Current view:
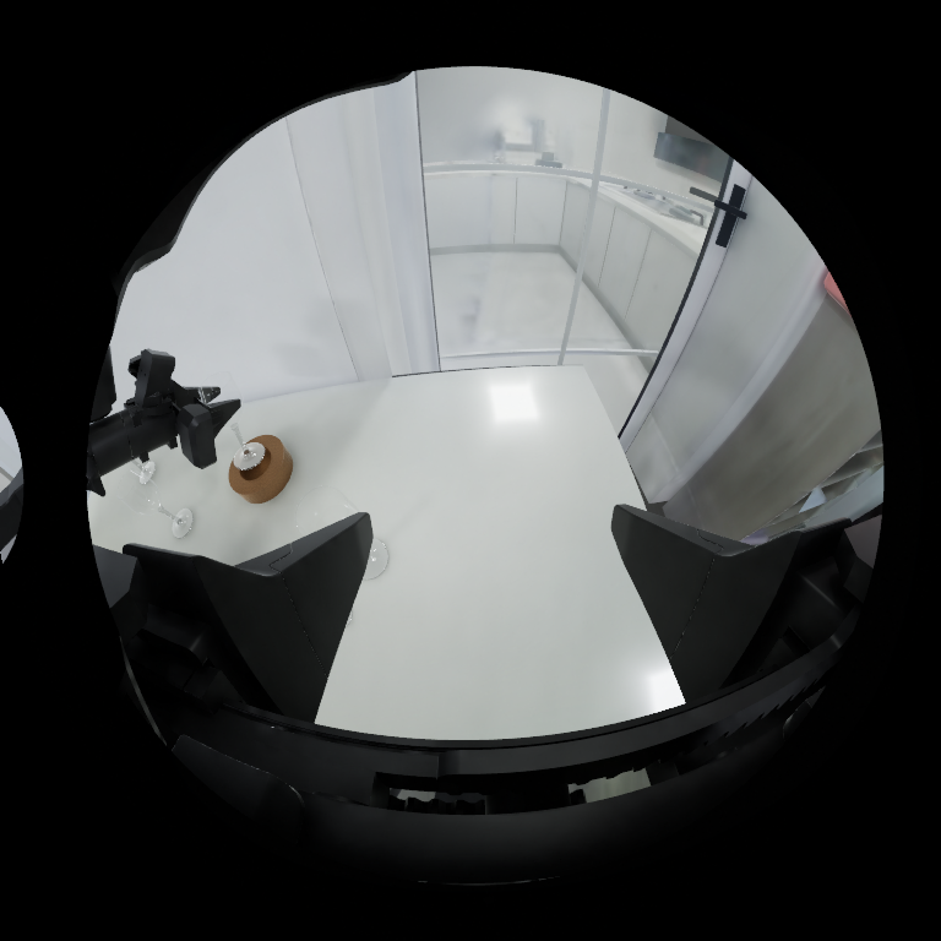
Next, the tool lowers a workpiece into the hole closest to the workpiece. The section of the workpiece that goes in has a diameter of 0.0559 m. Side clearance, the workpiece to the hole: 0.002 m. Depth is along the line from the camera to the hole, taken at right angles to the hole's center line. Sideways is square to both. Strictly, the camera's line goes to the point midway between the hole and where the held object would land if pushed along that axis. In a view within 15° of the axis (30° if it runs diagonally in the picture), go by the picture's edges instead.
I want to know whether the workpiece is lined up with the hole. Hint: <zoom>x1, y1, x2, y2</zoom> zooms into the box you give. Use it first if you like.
<zoom>150, 350, 300, 500</zoom>
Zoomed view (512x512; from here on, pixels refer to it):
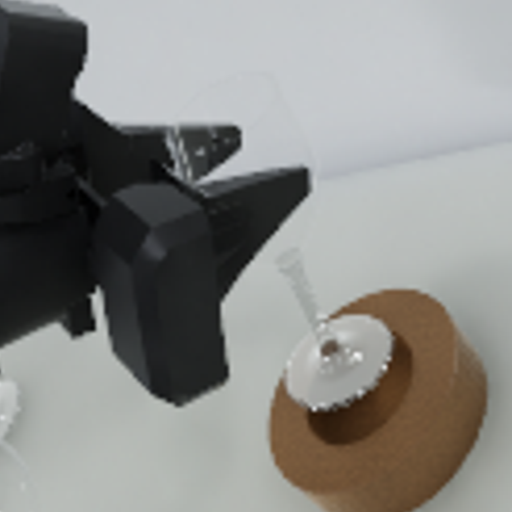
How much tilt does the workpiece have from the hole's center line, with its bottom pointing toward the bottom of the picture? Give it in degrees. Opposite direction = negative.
11
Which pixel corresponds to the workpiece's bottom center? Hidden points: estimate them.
x=339, y=363
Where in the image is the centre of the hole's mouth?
x=358, y=385
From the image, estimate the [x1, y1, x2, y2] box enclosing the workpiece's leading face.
[286, 317, 393, 412]
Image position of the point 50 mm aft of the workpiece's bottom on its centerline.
x=298, y=283
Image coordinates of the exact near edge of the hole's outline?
x=389, y=419
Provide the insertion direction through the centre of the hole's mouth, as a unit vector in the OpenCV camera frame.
[0.01, 0.51, 0.86]
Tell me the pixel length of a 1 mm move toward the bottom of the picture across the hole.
2.2
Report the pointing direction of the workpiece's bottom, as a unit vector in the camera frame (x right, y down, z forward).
[-0.10, 0.63, 0.77]
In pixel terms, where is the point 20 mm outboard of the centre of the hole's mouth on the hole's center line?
x=335, y=361
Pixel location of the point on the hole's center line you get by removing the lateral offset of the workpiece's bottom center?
x=352, y=379
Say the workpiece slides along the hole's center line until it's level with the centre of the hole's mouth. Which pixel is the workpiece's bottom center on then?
x=345, y=369
